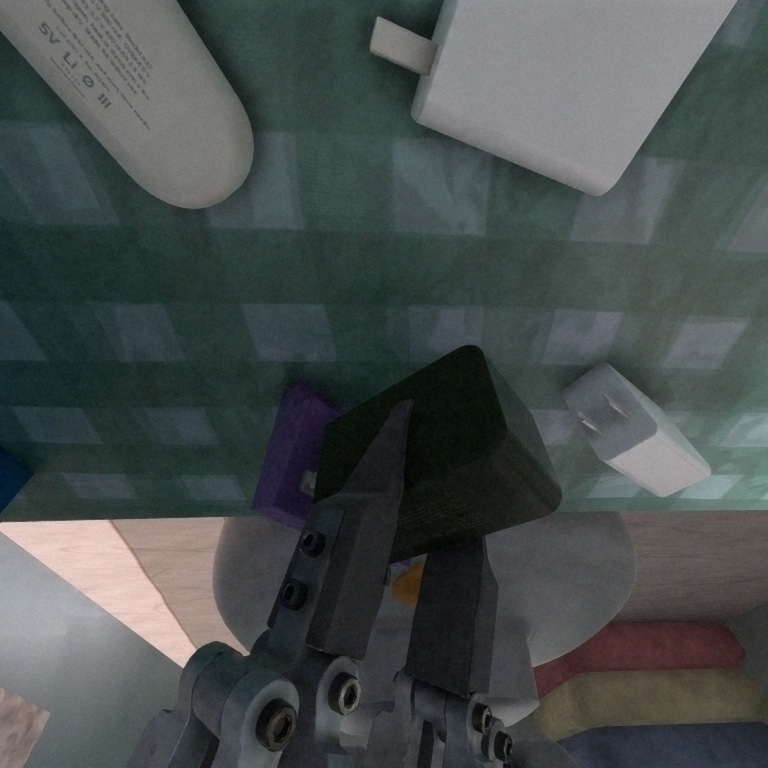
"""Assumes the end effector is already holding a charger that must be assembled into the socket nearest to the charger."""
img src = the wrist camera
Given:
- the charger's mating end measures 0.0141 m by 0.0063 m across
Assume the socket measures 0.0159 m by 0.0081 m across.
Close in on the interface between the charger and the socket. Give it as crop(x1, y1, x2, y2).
crop(250, 380, 440, 570)
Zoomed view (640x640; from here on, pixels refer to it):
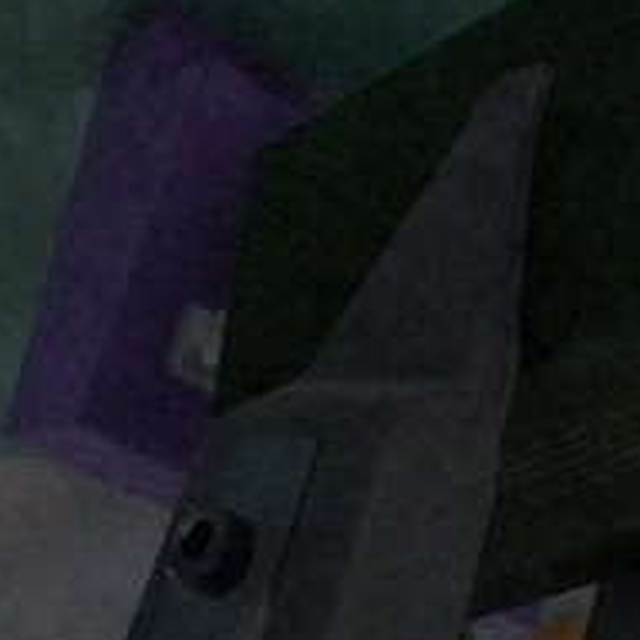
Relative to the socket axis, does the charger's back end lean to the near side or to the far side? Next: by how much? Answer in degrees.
12 degrees to the far side
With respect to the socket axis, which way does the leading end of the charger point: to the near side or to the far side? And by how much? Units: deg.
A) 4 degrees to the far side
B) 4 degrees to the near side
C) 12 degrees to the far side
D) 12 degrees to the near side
D
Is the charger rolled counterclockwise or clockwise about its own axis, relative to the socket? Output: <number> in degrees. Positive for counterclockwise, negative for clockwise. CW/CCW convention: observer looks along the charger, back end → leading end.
0
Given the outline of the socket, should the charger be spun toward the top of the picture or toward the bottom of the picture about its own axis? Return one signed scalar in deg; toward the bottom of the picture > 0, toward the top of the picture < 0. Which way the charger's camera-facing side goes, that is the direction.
0
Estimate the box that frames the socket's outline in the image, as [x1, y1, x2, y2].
[172, 304, 295, 422]
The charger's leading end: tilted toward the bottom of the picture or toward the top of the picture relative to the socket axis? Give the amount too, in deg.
9 degrees down
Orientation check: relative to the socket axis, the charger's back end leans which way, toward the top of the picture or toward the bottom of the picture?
up
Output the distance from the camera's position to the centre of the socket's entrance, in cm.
15.4 cm
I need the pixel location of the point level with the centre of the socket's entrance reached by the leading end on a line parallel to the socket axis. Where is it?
[225, 369]
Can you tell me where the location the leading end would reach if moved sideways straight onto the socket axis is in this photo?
[258, 359]
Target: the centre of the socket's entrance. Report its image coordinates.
[236, 364]
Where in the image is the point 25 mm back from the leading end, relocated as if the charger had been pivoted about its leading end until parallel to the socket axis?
[394, 329]
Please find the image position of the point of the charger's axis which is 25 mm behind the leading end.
[414, 286]
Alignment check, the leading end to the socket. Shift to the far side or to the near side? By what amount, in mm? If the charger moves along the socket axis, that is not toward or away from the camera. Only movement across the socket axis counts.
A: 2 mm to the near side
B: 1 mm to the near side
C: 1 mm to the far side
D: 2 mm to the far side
D
